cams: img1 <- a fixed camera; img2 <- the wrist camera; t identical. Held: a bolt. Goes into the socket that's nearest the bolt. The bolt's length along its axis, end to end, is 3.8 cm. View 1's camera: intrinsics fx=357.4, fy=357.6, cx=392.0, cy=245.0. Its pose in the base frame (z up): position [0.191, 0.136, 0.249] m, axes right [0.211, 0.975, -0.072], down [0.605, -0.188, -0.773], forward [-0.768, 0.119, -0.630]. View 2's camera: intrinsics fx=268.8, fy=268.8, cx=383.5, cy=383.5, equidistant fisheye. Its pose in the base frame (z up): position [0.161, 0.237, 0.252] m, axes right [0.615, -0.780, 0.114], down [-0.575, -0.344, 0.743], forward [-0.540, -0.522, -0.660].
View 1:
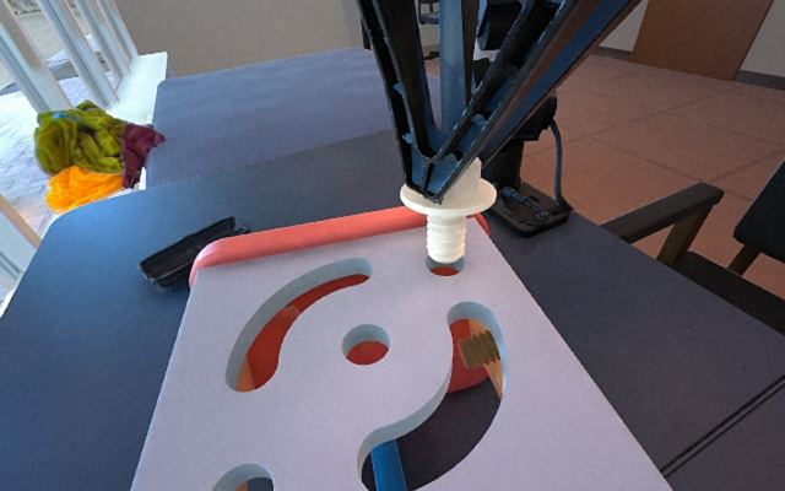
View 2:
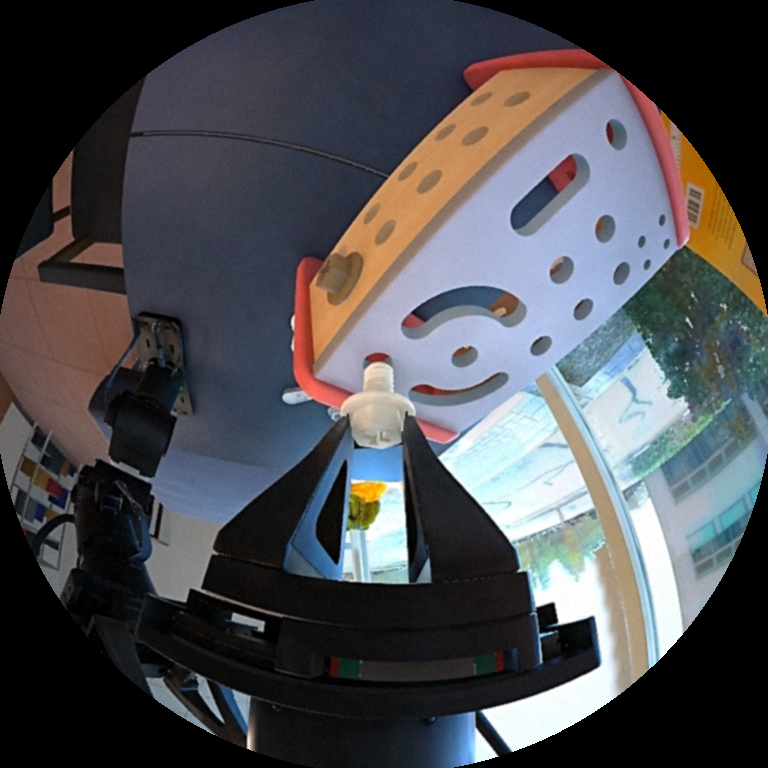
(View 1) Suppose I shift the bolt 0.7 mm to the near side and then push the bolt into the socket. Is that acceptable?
Not yet. That move goes the wrong way. Tilt the bolt's tail end 8 degrees to the near side, pivoting on its leading end. Move the bolt 0.7 mm to the far side. Then slide it straight in.
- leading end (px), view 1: (445, 256)
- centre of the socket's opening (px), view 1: (444, 262)
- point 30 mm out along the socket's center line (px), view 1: (446, 197)
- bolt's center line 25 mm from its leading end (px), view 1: (447, 196)
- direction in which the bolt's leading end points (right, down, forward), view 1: [0.05, 0.85, 0.52]
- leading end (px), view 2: (379, 368)
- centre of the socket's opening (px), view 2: (377, 364)
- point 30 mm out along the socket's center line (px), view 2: (384, 411)
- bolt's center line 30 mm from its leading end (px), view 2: (378, 421)
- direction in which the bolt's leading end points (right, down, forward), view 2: [0.01, -0.79, 0.61]
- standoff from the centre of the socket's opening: 4.0 mm
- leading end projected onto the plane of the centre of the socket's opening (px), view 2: (378, 363)
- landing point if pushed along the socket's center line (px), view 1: (445, 263)

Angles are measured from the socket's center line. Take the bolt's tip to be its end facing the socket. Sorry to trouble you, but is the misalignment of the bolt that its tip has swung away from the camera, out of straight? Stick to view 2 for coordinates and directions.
No

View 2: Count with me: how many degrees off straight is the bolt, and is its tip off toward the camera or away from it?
3 degrees, toward the camera.
